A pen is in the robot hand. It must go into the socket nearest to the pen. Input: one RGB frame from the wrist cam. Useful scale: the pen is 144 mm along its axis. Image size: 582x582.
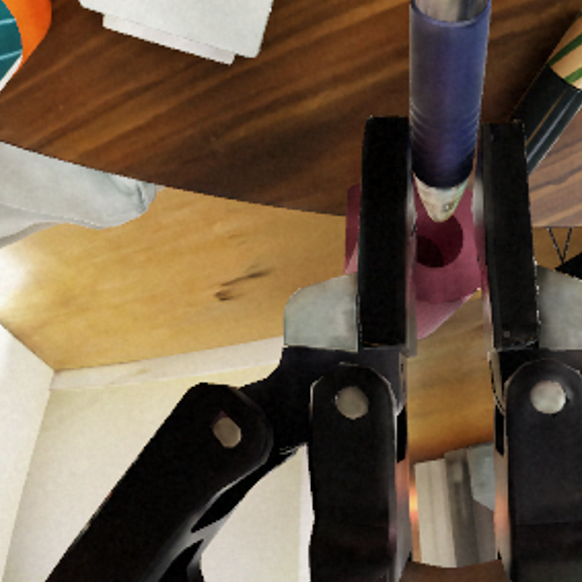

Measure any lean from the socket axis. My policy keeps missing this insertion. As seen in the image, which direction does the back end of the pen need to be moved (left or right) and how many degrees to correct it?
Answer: Right, 13 degrees
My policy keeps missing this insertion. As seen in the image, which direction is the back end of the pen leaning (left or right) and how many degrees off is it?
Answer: Left, 13 degrees
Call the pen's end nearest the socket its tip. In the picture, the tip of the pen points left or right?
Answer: right
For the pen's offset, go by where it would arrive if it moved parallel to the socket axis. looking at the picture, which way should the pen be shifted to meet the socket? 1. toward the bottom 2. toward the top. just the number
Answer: 1
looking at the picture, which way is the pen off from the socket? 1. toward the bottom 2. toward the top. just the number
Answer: 2
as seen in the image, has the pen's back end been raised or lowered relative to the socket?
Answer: it's been raised.
